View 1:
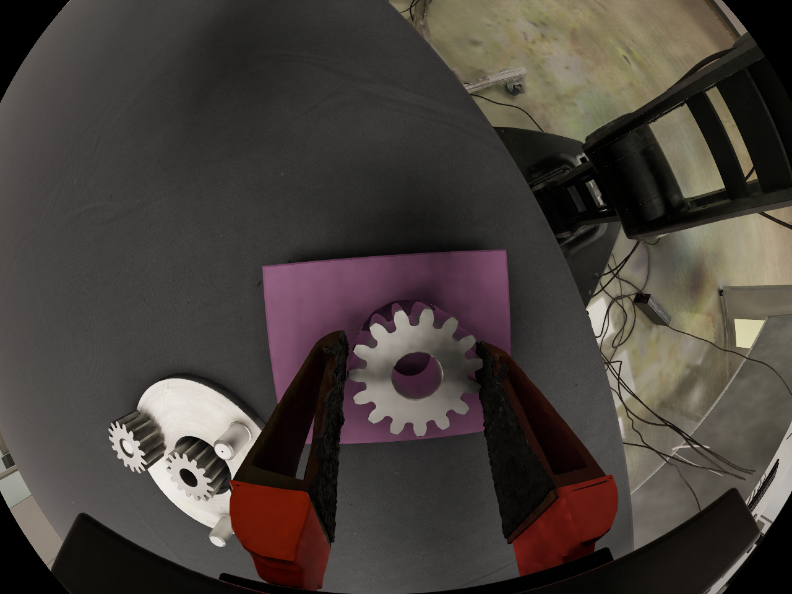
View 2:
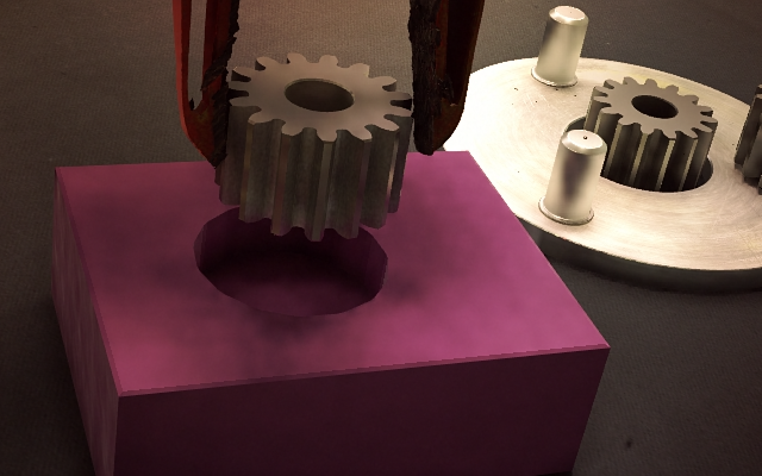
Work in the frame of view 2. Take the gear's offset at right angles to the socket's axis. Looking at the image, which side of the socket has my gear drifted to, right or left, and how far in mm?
Right, 1.3 mm

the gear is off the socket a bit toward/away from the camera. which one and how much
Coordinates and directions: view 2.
toward, 1.9 mm

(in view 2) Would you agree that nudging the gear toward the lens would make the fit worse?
Yes

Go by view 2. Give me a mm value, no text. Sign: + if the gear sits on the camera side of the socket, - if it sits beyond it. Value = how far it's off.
1.9
